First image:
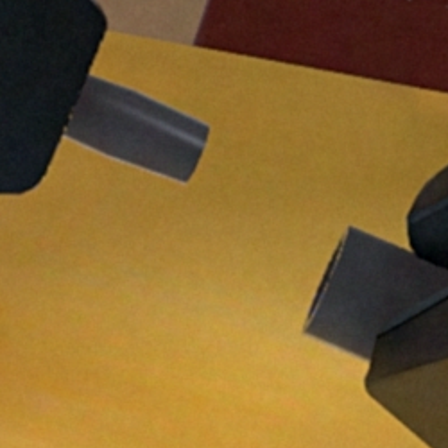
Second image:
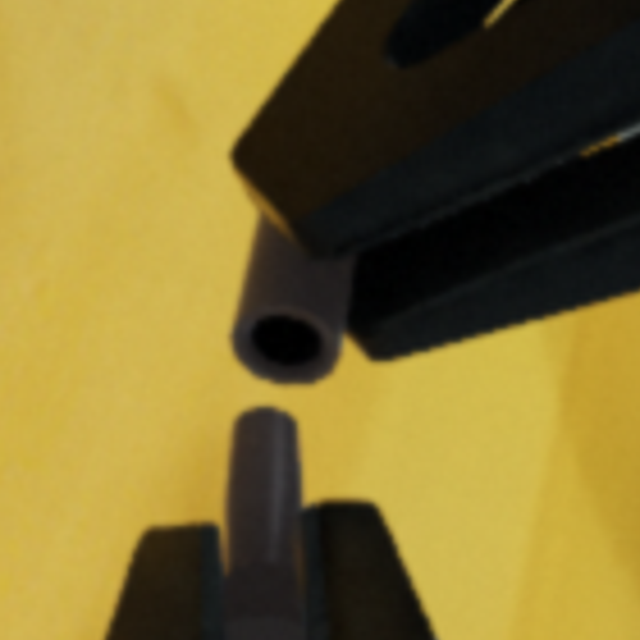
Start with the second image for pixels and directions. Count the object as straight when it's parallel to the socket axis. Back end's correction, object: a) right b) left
b
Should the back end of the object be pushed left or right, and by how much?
Left, 9°
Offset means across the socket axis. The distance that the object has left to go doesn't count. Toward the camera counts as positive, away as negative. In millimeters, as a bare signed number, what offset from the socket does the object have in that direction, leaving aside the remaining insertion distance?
4.6
